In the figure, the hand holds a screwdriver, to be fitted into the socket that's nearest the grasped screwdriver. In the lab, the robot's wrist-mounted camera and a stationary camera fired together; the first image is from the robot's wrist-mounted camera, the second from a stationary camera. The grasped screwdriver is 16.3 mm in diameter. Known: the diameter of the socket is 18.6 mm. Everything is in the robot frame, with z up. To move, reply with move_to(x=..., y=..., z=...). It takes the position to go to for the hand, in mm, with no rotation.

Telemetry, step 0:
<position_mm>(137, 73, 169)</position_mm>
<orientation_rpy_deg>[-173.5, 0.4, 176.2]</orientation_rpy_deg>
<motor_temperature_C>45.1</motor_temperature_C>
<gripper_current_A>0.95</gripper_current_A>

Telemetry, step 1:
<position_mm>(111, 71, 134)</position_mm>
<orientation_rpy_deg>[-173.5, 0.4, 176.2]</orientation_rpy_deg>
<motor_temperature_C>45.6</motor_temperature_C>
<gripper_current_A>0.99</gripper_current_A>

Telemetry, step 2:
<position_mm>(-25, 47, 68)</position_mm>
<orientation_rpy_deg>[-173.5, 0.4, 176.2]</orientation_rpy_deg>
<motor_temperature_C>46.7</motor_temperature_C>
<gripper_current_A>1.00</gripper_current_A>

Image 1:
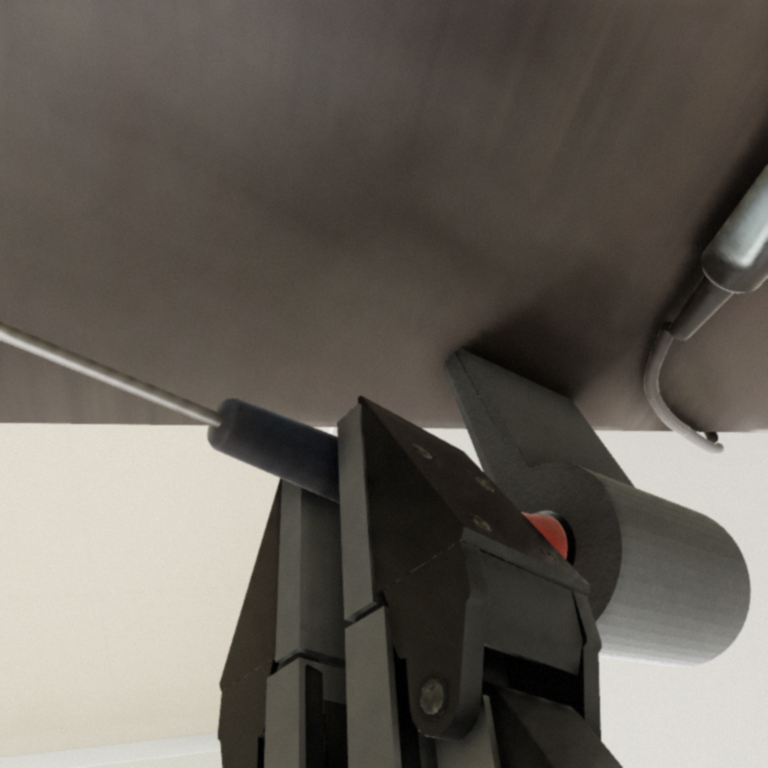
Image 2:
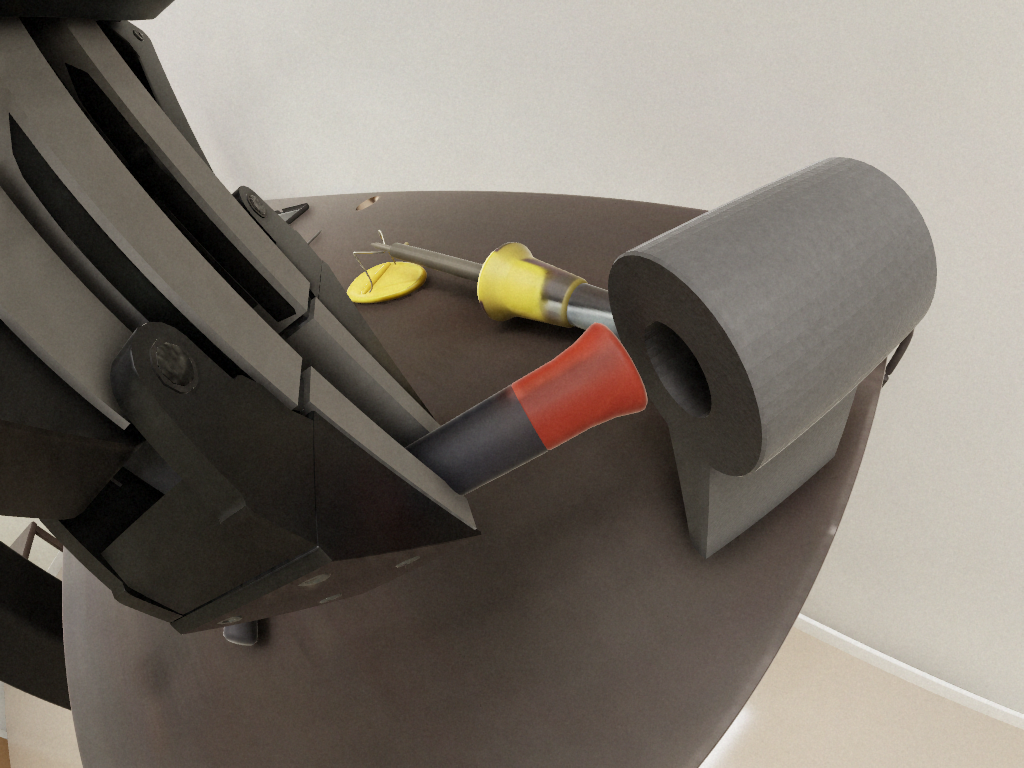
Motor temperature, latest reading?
46.7 C

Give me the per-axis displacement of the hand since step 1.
(-136, -24, -66)
